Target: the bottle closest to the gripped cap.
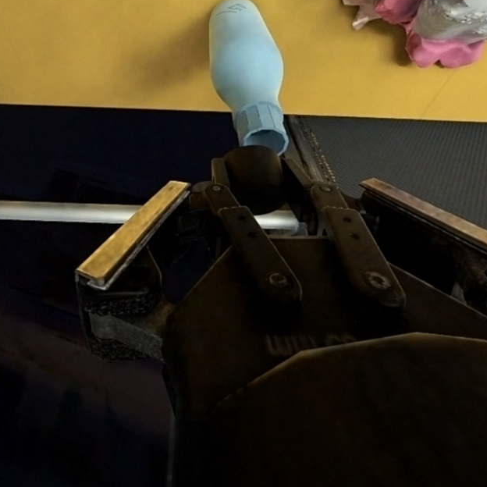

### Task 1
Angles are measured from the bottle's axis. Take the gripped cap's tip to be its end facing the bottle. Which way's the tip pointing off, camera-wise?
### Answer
Toward the camera.
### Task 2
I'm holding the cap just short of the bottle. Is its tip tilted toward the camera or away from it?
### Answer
Toward the camera.
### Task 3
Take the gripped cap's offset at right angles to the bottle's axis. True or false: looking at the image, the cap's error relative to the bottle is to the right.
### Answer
False
